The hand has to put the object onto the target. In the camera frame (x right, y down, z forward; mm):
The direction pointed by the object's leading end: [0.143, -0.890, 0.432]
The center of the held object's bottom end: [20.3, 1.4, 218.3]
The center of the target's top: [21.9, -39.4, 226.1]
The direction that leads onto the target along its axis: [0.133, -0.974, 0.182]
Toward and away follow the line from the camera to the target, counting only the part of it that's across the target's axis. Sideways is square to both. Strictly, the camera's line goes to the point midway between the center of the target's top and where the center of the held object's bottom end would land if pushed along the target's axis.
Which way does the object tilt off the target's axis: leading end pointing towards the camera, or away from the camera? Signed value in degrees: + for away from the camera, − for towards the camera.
15
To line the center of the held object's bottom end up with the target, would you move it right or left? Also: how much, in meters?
left, 0.0039 m
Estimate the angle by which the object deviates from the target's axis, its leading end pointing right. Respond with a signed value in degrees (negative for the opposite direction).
0
